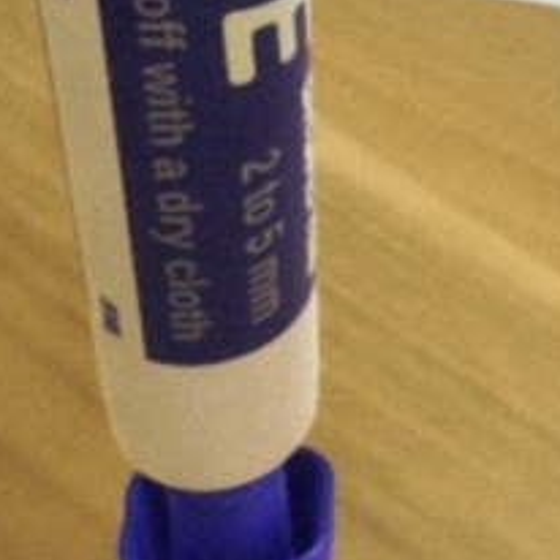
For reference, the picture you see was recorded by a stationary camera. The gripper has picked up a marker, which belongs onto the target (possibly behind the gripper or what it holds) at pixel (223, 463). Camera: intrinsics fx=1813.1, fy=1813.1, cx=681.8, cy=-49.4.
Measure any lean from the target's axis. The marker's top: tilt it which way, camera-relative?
Away from the camera.
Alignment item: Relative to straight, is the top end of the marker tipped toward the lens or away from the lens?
The top end is tipped 9.7° toward the lens.
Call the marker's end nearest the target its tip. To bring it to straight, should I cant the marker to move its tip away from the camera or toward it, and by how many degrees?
Tip toward the camera, 9.7°
